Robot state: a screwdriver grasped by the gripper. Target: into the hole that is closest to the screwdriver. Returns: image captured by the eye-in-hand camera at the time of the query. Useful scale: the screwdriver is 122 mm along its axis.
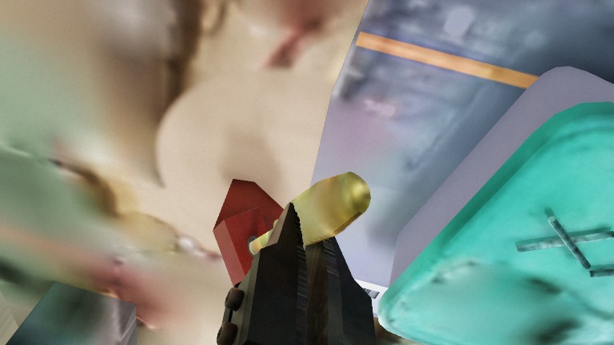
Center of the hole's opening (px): x=255, y=247
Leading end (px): x=252, y=248
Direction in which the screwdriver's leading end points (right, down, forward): [-0.34, 0.27, 0.90]
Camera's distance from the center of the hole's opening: 22.3 cm
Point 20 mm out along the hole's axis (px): x=265, y=243
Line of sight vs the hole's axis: 14°
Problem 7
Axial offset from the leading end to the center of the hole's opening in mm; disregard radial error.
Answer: Hard to tell when looking along the axis: roughly 0 to 17 mm. A side view would help.
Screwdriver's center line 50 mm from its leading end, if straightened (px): x=279, y=237
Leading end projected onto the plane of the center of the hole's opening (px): x=252, y=248
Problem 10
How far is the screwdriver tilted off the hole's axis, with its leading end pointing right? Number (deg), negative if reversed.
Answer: -1
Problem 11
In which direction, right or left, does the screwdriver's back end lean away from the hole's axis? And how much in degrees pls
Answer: Right, 1°
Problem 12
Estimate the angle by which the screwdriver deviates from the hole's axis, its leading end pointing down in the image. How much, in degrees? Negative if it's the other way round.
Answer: 1
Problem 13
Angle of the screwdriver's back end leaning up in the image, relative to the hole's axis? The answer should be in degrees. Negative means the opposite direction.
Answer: 1
